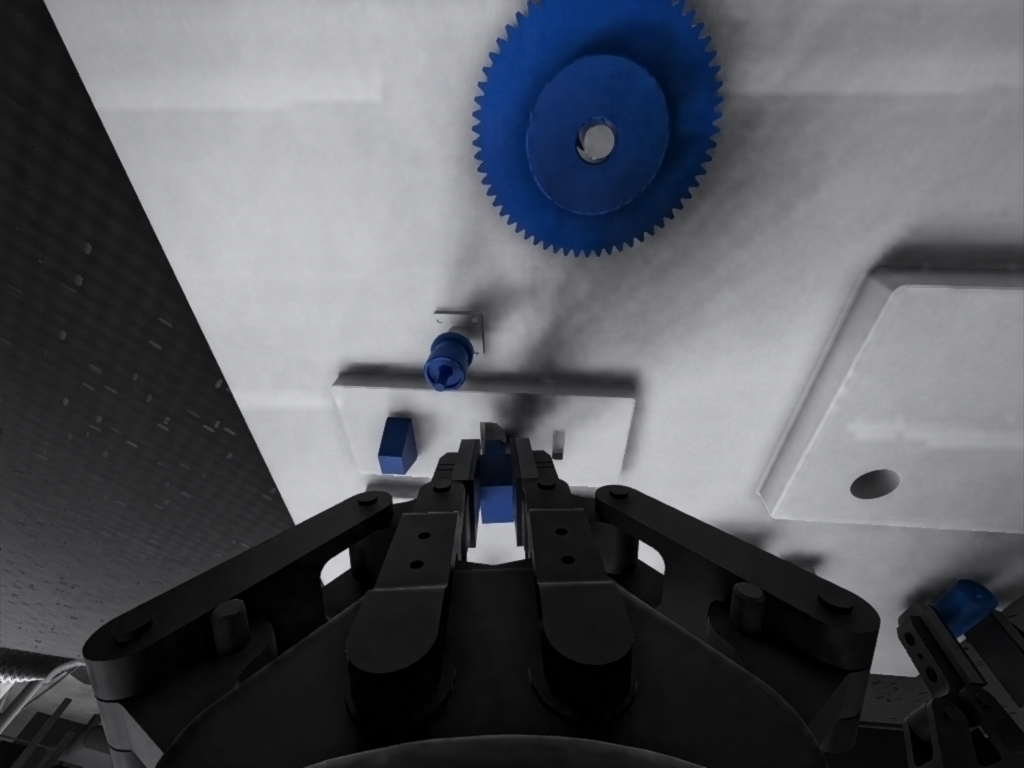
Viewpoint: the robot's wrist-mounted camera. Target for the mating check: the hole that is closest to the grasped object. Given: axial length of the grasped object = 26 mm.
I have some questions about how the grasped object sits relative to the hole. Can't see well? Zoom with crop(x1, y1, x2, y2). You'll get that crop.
crop(440, 410, 560, 530)
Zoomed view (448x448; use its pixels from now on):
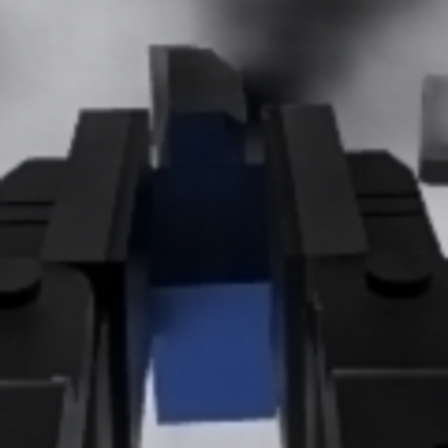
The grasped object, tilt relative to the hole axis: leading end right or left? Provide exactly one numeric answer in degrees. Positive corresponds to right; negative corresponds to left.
-7
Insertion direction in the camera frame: [0.08, -0.58, 0.81]
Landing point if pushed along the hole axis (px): (212, 150)
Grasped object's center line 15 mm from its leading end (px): (211, 270)
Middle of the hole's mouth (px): (196, 113)
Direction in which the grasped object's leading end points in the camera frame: [-0.04, -0.59, 0.81]
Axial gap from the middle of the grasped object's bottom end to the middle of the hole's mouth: 2.4 mm
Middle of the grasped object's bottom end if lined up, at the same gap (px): (193, 128)
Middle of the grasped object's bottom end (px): (209, 166)
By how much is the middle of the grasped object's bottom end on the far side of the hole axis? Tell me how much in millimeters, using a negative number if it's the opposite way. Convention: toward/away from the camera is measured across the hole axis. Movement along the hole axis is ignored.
5.2
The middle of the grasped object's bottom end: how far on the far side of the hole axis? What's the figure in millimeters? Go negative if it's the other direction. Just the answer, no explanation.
5.2
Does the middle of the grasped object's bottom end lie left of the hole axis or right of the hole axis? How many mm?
2.4 mm right
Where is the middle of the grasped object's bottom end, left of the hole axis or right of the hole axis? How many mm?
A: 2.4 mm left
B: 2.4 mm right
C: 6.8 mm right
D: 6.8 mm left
B
